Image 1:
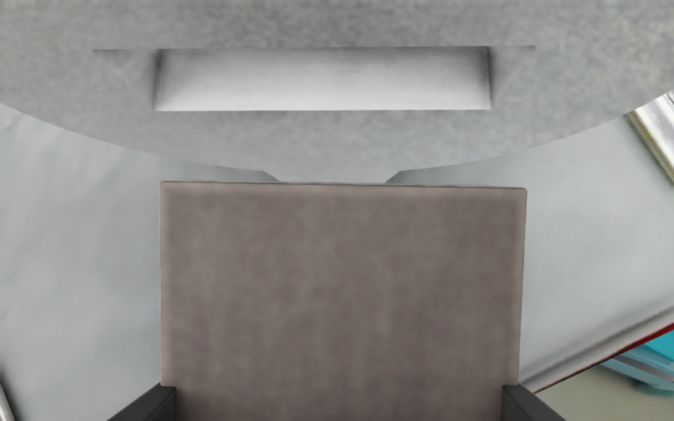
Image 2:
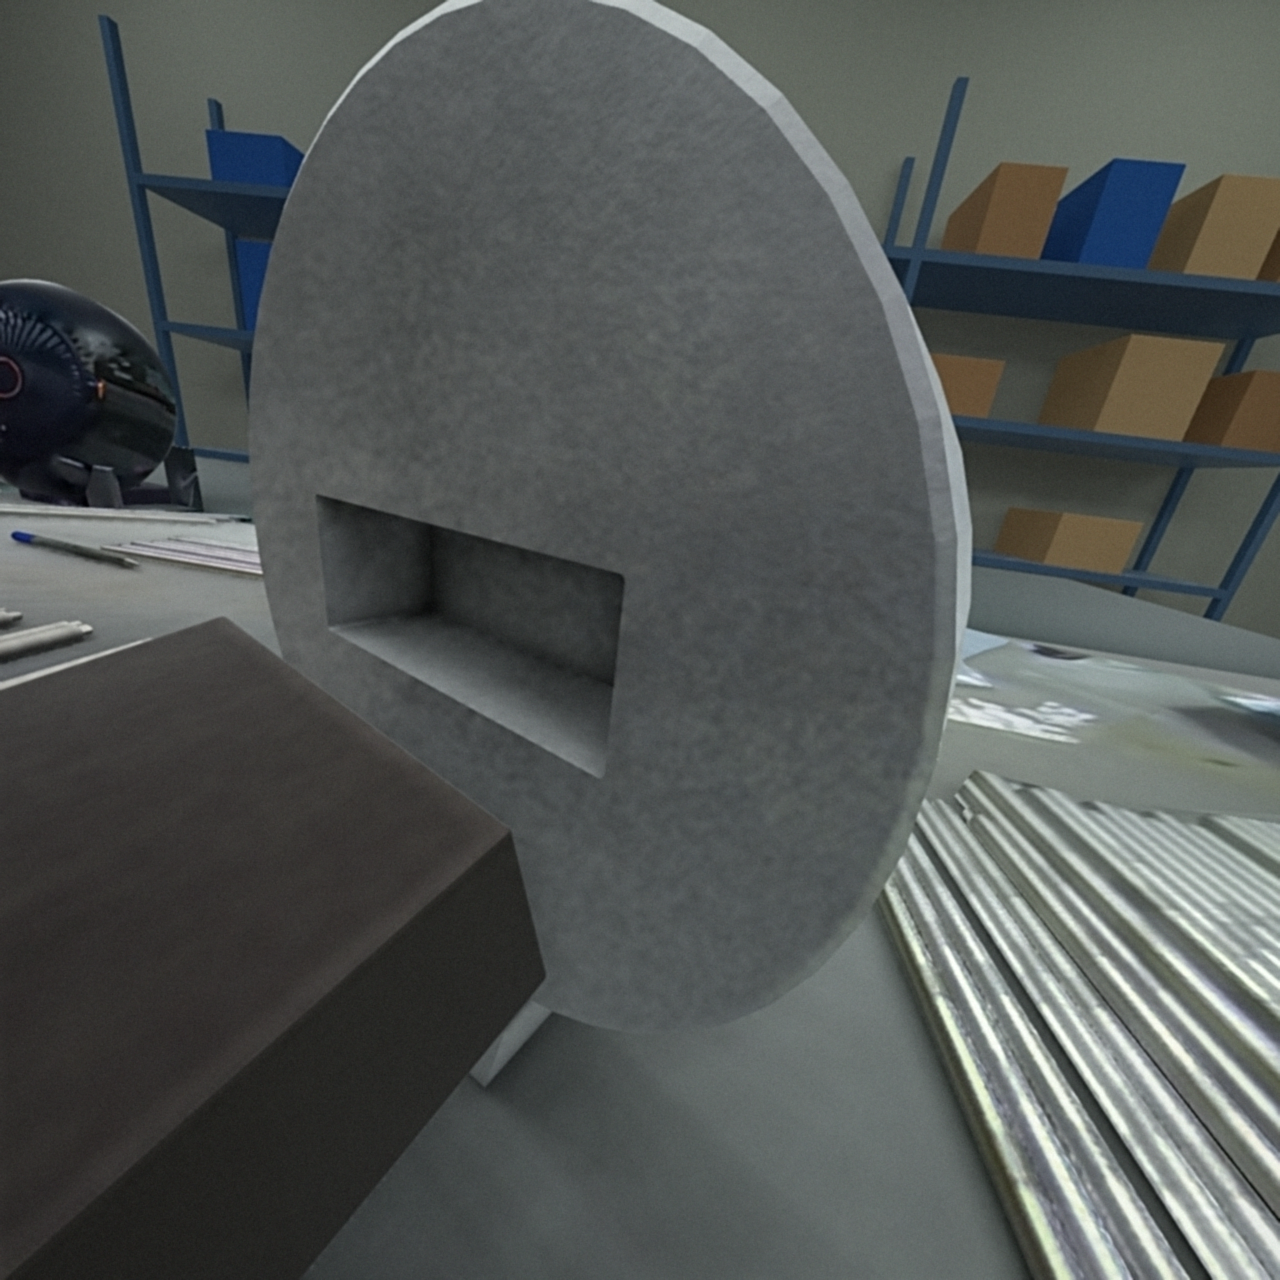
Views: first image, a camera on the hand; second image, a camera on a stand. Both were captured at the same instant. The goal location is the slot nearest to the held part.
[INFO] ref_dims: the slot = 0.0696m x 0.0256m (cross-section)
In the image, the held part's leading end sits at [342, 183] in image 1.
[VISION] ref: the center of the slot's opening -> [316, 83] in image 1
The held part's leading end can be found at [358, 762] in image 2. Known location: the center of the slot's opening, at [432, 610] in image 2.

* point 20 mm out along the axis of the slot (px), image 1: [314, 191]
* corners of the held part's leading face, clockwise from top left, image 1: [157, 180], [199, 179], [490, 185], [528, 187]
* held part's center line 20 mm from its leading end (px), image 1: [340, 276]
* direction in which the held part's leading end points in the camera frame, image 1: [0.02, -1.00, -0.07]
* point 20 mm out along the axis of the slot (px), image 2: [277, 637]
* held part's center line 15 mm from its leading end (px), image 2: [228, 841]
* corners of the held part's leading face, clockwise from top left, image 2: [224, 613], [514, 827], [550, 976], [287, 733]
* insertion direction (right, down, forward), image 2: [0.57, -0.21, 0.79]
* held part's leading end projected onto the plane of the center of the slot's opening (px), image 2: [451, 726]
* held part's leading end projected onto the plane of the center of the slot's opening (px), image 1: [343, 119]
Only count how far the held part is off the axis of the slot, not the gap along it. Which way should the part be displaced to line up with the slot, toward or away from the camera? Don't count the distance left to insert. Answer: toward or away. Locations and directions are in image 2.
toward
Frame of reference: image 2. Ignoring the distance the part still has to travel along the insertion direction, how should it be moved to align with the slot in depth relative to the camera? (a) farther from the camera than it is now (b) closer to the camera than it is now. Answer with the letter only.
b
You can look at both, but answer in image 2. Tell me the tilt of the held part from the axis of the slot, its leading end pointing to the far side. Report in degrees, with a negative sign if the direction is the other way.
-8
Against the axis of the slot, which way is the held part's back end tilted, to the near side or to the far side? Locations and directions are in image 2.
far side
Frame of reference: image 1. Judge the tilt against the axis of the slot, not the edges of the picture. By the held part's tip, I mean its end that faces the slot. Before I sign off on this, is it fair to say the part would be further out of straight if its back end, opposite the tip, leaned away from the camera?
Yes
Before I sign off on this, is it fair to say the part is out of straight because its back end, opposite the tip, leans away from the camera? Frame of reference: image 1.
Yes
